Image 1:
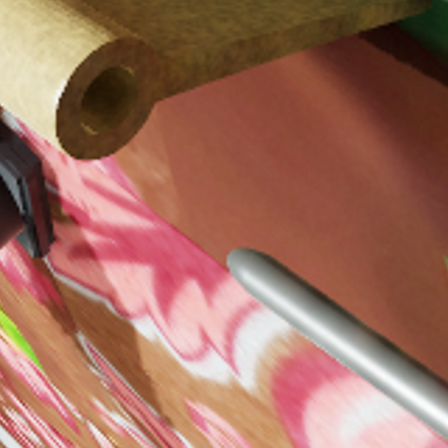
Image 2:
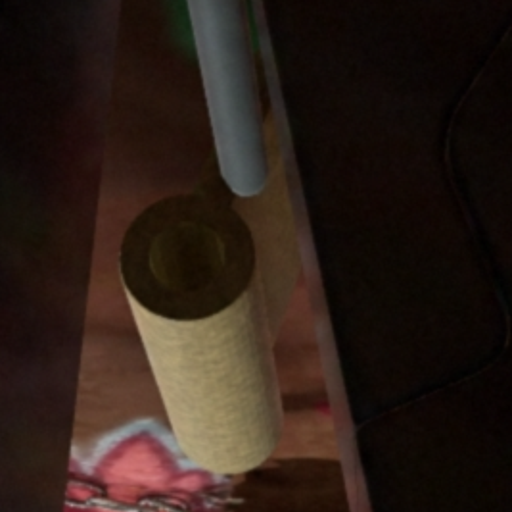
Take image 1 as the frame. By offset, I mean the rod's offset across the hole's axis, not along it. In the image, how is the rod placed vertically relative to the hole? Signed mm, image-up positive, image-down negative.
-5.8 mm
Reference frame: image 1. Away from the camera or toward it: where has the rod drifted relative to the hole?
Away from it
